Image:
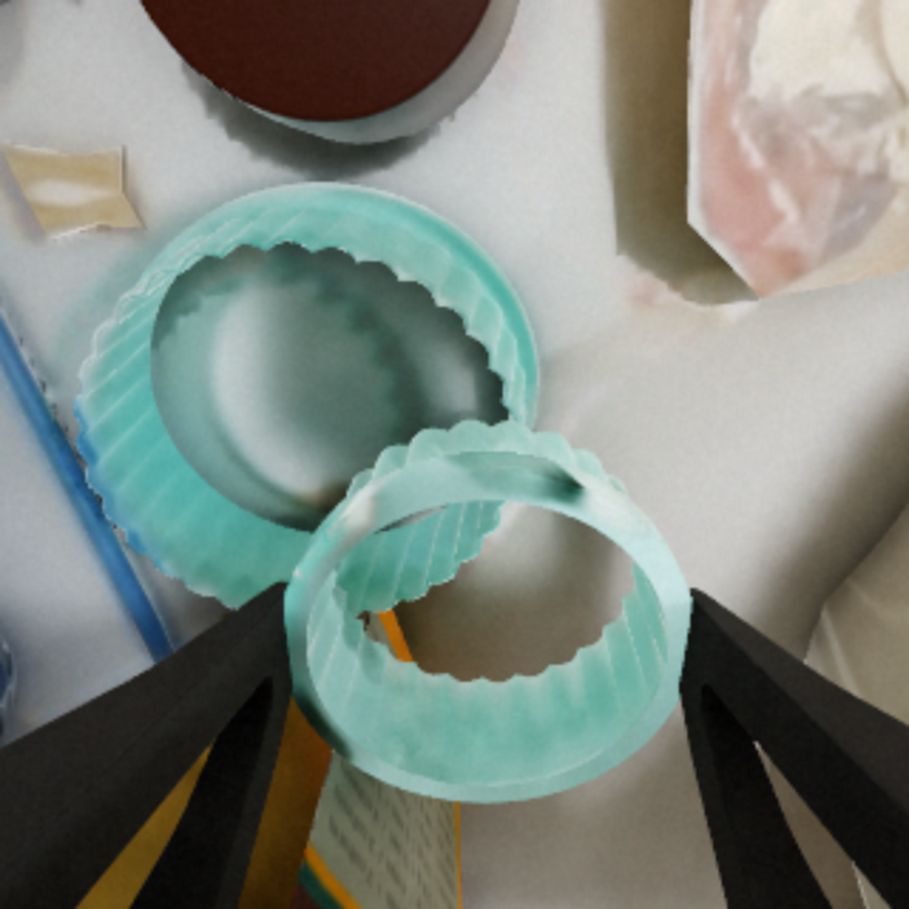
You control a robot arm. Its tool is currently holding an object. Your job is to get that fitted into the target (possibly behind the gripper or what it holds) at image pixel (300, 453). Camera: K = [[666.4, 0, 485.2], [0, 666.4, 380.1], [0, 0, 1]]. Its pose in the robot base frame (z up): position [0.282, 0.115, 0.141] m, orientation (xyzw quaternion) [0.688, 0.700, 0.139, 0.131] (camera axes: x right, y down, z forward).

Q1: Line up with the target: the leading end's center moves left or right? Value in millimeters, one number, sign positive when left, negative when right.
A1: 39

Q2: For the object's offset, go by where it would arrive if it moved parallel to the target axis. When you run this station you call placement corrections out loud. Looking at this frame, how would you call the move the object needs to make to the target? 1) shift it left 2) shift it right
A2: 1

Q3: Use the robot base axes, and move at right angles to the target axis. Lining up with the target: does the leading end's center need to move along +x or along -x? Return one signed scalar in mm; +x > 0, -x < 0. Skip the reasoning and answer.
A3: -23

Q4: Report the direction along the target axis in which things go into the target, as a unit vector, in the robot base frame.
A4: [0.00, 0.00, -1.00]

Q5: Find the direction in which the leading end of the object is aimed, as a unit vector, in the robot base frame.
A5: [0.00, 0.00, -1.00]

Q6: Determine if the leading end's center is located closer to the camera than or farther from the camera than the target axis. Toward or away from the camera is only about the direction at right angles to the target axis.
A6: Farther

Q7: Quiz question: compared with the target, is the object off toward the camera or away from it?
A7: Away from it

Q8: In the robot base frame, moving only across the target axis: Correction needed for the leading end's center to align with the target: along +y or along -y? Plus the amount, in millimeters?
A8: 35 mm -y

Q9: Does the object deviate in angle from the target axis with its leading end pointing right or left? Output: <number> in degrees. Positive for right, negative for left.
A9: 0
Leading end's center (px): (486, 563)
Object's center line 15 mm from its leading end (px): (486, 617)
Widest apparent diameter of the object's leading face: 319 px
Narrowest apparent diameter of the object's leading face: 267 px
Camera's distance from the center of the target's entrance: 12.8 cm
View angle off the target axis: 32°
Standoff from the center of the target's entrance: 2 mm
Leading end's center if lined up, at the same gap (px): (298, 457)
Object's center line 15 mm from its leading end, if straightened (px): (486, 617)
